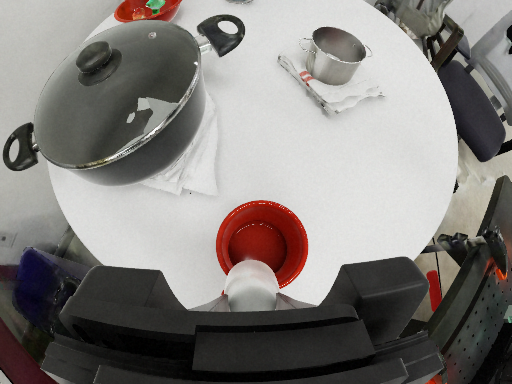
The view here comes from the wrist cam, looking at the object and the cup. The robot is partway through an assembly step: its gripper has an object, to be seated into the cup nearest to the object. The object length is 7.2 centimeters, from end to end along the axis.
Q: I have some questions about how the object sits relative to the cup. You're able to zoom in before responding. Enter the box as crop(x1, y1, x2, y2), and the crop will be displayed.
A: crop(130, 160, 350, 380)
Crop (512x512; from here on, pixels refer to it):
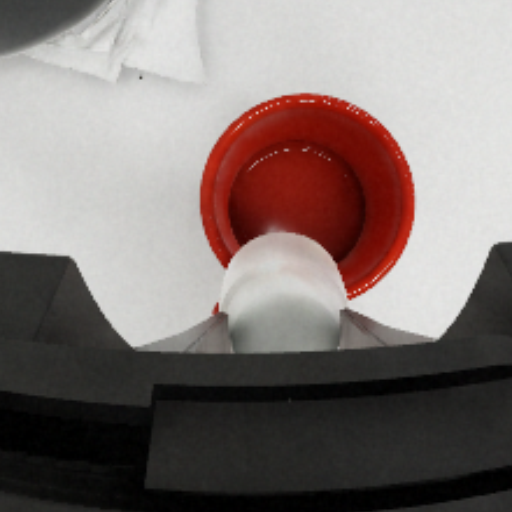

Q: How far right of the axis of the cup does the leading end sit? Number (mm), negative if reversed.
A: -12

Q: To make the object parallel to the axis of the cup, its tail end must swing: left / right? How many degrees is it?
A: right, 1.3°

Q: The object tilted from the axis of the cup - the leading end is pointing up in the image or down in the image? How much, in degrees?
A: up, 12.1°

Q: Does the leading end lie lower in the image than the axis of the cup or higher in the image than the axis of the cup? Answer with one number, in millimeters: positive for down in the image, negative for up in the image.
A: 36

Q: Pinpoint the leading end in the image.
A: (282, 288)

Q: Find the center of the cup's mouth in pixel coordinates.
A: (310, 199)

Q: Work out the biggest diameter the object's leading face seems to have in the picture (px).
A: 117 px

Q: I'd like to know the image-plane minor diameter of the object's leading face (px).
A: 108 px

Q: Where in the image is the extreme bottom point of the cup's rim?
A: (310, 298)

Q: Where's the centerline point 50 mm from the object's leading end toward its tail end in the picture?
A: (285, 336)

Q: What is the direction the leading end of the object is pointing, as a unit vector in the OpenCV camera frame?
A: [-0.04, 0.08, 1.00]

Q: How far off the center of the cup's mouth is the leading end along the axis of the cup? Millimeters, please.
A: Unclear from nearly end-on: probably 9 to 34 mm. A look from the side would settle it.

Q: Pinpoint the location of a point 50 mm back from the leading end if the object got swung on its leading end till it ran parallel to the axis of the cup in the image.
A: (289, 303)

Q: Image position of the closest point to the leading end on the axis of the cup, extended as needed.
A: (313, 196)

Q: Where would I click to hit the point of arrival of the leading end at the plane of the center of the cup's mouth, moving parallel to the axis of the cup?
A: (280, 285)
